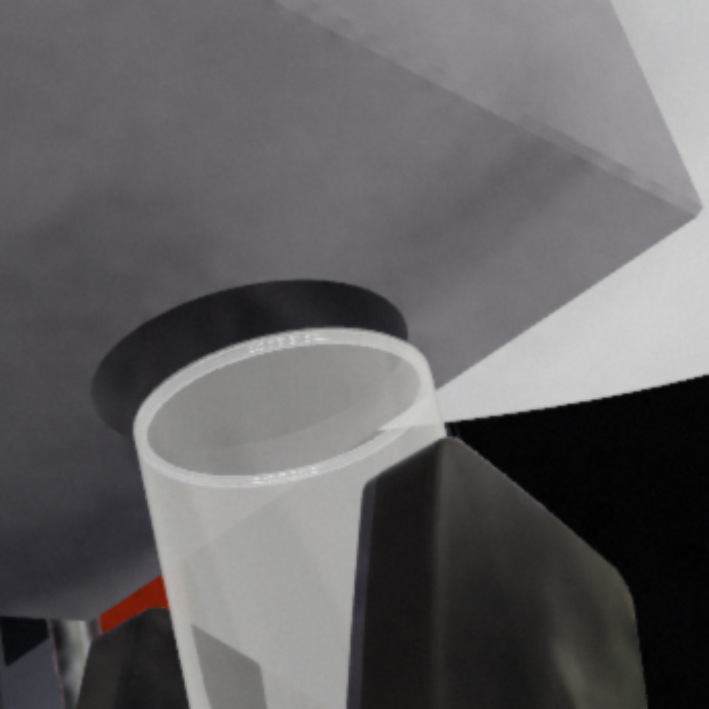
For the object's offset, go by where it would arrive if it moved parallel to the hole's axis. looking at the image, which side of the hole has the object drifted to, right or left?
right
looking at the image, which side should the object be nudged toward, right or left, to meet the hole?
left
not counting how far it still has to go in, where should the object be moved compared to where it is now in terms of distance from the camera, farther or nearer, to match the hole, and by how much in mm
nearer, 3 mm
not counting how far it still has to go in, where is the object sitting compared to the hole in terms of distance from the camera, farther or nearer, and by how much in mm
farther, 3 mm
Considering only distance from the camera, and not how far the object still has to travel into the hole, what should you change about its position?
Move it closer to the camera
